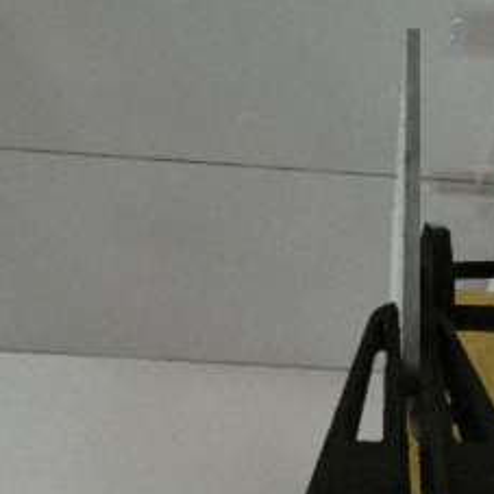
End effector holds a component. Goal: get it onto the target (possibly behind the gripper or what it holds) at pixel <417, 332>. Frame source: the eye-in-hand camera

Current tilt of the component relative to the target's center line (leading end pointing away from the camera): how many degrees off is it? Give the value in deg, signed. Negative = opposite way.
0

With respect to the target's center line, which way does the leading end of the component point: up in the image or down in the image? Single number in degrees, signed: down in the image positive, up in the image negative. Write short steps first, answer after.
Leading end at (404, 279)
10 mm back along its center line: (381, 278)
If it were straight, that would be at (381, 278)
The difference has a component of 0.6 px down in the image
At about 2.27 px/mm, that's 0.6 / 2.27 = 0.3 mm
Its back end leans asin(0.3 / 10) = 2° that way, so its leading end points up in the image
So: -2

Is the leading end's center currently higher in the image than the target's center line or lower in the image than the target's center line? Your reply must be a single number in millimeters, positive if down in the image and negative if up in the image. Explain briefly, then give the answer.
Leading end at (404, 279), target at (417, 332)
Gap along the axis ≈ 7.1 mm
Pushed straight on, it lands at (420, 280)
Its miss has a component of 52.4 px up in the image
Scale that way ≈ 2.26 px/mm
Offset = 52.4 / 2.26 = 23.2 mm
So: -23.2

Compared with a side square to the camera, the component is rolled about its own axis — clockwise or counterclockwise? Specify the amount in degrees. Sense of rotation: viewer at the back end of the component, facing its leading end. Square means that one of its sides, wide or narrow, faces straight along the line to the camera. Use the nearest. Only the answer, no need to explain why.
27° counterclockwise
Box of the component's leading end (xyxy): [394, 28, 419, 435]
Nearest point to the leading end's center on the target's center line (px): (401, 331)
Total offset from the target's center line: 23.3 mm
